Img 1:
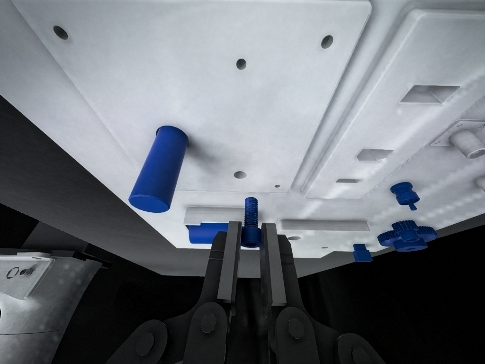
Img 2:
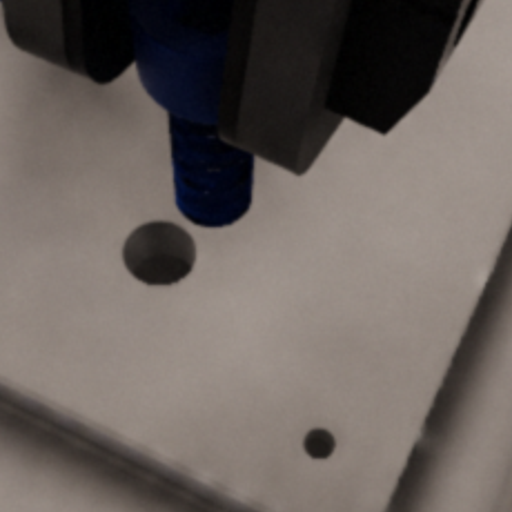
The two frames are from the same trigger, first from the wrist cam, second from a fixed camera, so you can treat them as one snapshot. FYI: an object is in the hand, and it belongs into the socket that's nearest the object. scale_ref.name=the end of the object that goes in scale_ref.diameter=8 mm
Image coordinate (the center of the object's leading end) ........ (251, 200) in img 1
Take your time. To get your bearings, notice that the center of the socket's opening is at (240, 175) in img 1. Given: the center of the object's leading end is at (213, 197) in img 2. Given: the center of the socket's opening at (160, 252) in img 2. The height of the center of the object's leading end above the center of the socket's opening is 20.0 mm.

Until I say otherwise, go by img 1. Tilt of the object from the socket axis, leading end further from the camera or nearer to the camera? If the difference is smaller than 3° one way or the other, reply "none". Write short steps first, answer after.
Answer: If it were straight, the object would be seen about 61° from end-on
It's seen about 59° from end-on
Its back end leans 61 - 59 = 2° nearer to the camera, so its leading end points further from the camera
Answer: none
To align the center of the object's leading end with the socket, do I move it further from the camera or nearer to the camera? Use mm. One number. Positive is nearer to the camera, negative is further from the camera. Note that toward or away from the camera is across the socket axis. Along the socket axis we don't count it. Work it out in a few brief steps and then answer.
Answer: Img 1: leading end at (251, 200), socket at (240, 175)
Img 2: leading end at (213, 197), socket at (160, 252)
Let g be the gap along the axis, d the offset away from img 1's camera, and s the offset to the right in img 1
s ≈ 7.5 mm
In img 1 it looks 15.8 mm out along the axis: 0.8 g + 0.6 d - 0.02 s = 15.8
In img 2 it looks 5.3 mm out along the axis: 0.45 g - 0.74 d - 0.5 s = 5.3
Solving: g = 20.0 mm, d = -0.1 mm
Answer: -0.1
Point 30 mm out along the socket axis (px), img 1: (239, 214)
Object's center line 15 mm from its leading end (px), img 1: (251, 221)
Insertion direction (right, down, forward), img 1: [0.01, -0.82, 0.57]
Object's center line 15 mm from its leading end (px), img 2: (212, 106)
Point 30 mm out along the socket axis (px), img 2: (142, 112)
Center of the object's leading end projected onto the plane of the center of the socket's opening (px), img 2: (214, 276)
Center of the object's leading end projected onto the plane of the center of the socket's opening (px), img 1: (250, 175)
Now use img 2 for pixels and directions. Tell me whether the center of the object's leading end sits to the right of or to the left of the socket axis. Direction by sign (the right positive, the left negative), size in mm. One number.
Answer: +6.5
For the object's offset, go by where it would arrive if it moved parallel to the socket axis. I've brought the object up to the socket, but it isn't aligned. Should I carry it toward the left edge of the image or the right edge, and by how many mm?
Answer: The left edge, 6.5 mm
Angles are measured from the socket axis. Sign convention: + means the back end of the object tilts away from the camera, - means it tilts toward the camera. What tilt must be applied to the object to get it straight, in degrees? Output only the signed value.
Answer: -3
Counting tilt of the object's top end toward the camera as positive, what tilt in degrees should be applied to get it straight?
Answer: 3°
